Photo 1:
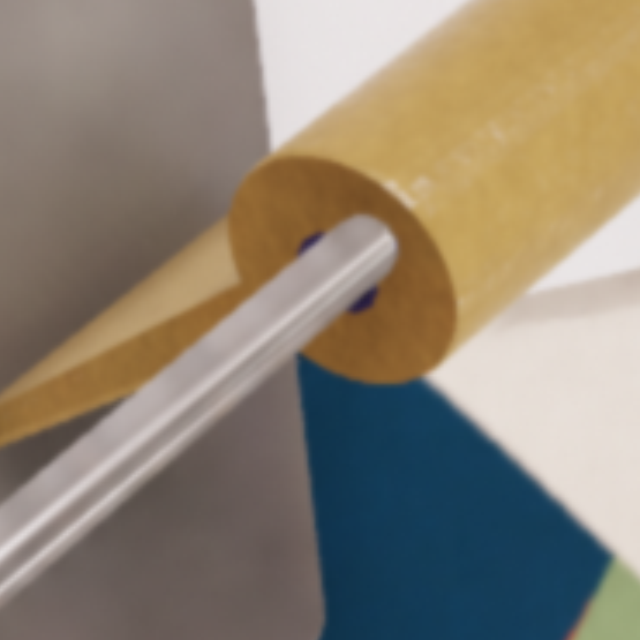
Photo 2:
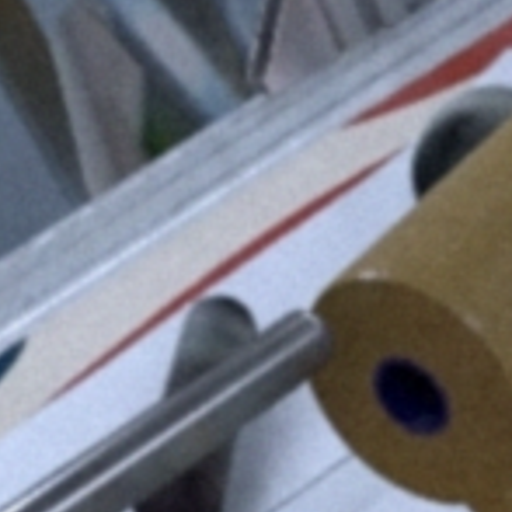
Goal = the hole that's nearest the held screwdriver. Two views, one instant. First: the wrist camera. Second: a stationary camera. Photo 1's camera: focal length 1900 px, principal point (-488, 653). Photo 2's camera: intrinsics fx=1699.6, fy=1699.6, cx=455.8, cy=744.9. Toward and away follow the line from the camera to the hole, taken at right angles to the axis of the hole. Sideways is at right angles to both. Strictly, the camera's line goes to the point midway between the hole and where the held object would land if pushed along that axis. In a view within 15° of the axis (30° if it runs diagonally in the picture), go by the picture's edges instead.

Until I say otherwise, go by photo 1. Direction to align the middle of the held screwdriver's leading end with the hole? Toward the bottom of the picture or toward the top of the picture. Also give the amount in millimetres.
down, 0.2 mm

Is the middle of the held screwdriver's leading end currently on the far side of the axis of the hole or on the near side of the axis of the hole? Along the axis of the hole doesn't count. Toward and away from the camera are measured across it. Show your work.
Photo 1: leading end at (373, 239), hole at (337, 273)
Photo 2: leading end at (315, 334), hole at (411, 397)
Let g be the gap along the axis, d the offset away from photo 1's camera, and s the offset downward in photo 1
s ≈ -0.2 mm
In photo 1 it looks -2.9 mm out along the axis: 0.78 g + 0.62 d = -2.9
In photo 2 it looks -7.3 mm across the axis (right is positive): 1.0 d + 0.03 s = -7.3
Solving: g = 2.1 mm, d = -7.3 mm
So: near side

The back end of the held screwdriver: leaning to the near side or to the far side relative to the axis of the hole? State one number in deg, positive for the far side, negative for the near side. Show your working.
If it were straight, the held screwdriver would be seen about 50° from end-on
It's seen about 44° from end-on
Its back end leans 50 - 44 = 6° to the near side, so its leading end points to the far side
So: -6
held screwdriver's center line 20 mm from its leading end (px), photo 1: (176, 406)
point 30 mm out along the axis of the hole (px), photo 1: (24, 529)
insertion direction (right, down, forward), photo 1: [0.77, -0.59, 0.23]
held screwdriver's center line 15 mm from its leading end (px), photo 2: (160, 442)
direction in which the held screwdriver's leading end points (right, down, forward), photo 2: [0.59, -0.58, 0.57]
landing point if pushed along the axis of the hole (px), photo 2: (333, 317)
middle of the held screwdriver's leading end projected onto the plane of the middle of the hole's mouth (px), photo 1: (395, 221)
